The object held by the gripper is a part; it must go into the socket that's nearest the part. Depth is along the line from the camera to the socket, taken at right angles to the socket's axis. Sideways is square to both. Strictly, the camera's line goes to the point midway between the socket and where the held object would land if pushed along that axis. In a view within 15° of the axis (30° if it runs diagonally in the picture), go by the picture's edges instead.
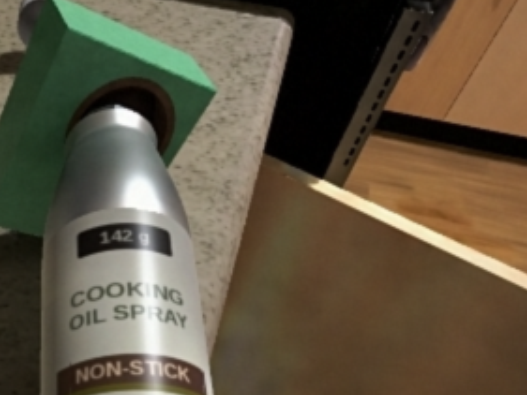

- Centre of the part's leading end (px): (108, 131)
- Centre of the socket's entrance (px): (119, 136)
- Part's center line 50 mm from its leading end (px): (114, 226)
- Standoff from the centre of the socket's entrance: 0.42 cm
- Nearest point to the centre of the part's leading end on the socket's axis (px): (122, 141)
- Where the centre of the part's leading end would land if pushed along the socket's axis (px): (106, 126)
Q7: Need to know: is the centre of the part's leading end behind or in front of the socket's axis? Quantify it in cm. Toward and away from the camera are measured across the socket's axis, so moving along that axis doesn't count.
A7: In front, 0.78 cm
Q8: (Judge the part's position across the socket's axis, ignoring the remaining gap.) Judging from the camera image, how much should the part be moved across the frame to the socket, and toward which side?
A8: 2.9 mm toward the right
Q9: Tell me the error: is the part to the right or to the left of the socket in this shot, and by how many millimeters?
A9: To the left, 2.9 millimeters
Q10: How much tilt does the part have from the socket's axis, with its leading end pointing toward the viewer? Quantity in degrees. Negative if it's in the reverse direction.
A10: 1.5
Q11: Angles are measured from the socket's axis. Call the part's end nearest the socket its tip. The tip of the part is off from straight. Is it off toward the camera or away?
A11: toward
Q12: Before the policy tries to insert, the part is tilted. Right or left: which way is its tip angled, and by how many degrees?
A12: Right, 15.4 degrees
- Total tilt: 15.4 deg
